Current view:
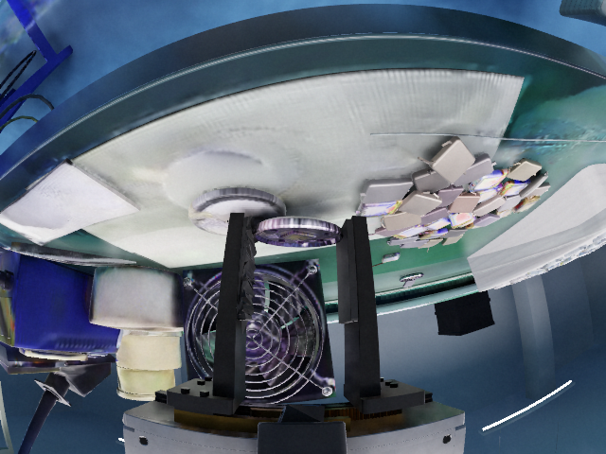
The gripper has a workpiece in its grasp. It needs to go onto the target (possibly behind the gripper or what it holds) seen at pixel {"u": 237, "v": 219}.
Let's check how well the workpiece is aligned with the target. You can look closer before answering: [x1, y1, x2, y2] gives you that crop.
[160, 40, 520, 400]
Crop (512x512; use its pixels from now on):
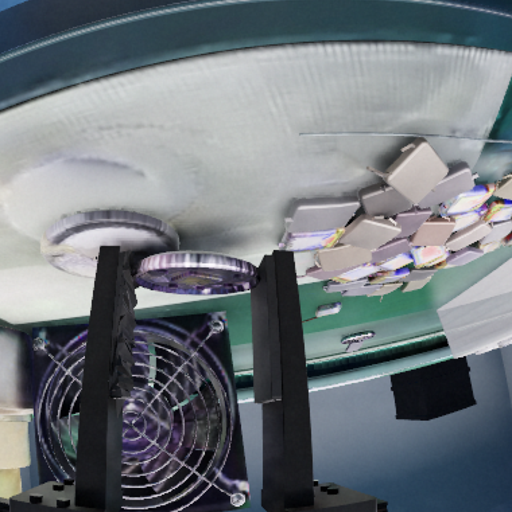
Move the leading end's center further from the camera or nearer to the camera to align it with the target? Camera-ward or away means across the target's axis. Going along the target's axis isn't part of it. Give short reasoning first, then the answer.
Leading end at [196, 264], target at [109, 255]
Gap along the axis ≈ 7.6 mm
Pushed straight on, it lands at [193, 244]
Its miss has a component of 5.2 px nearer to the camera
Scale that way ≈ 1.21 px/mm
Offset = 5.2 / 1.21 = 4.3 mm
So: further
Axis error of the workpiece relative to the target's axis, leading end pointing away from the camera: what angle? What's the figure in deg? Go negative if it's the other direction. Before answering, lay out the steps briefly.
Leading end at [196, 264]
10 mm back along its center line: [195, 293]
If it were straight, that would be at [199, 292]
The difference has a component of 1.3 px further from the camera
At about 0.99 px/mm, that's 1.3 / 0.99 = 1.3 mm
Its back end leans asin(1.3 / 10) = 7° that way, so its leading end points nearer to the camera
So: -7
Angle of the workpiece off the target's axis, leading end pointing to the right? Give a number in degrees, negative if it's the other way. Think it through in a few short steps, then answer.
Leading end at [196, 264]
10 mm back along its center line: [195, 293]
If it were straight, that would be at [199, 292]
The difference has a component of 3.6 px to the left
At about 2.97 px/mm, that's 3.6 / 2.97 = 1.2 mm
Its back end leans asin(1.2 / 10) = 7° that way, so its leading end points to the right
So: 7
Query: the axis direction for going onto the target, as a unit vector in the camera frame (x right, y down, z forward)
[-0.11, -0.92, 0.38]
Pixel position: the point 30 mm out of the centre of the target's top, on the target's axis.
[112, 338]
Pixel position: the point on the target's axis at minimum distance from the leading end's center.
[110, 275]
